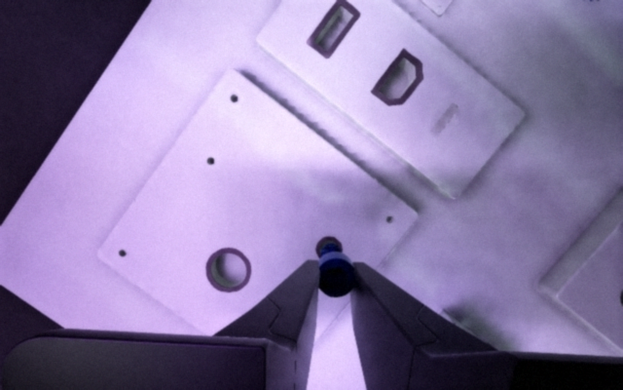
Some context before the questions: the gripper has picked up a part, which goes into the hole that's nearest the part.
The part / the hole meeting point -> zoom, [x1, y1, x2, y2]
[280, 200, 380, 300]
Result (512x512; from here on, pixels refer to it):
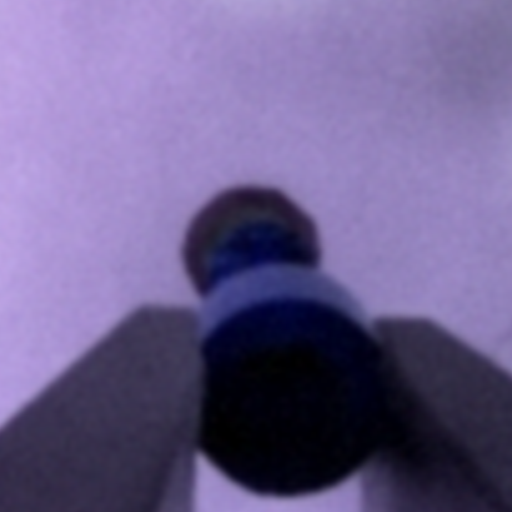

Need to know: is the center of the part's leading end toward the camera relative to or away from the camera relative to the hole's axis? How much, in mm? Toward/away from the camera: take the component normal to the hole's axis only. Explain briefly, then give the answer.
Leading end at [262, 270], hole at [251, 254]
Gap along the axis ≈ 20.3 mm
Pushed straight in, it lands at [248, 204]
Its miss has a component of 49.6 px toward the camera
Scale that way ≈ 10.52 px/mm
Offset = 49.6 / 10.52 = 4.7 mm
So: Toward, 4.7 mm
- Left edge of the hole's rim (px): [204, 263]
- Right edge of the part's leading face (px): [314, 259]
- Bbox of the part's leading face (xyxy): [210, 219, 314, 320]
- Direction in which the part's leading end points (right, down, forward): [0.01, -0.10, 0.99]
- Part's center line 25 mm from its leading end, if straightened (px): [288, 386]
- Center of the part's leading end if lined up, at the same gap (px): [266, 327]
